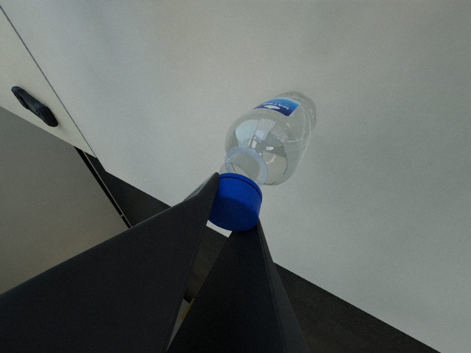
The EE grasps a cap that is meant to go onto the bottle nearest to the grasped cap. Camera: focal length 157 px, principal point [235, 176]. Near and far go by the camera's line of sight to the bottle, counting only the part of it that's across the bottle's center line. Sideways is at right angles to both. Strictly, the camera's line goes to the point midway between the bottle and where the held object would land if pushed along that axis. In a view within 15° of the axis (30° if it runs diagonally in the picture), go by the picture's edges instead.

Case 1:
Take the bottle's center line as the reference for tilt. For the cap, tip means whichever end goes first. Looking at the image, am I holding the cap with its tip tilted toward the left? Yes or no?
Yes
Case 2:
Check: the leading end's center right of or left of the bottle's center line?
right
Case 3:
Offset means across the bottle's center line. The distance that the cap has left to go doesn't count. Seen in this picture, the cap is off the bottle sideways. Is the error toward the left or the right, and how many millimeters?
Toward the right, 5.4 mm
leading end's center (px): [235, 193]
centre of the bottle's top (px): [235, 179]
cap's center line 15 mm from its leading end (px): [227, 215]
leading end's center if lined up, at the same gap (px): [227, 188]
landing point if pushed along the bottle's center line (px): [243, 183]
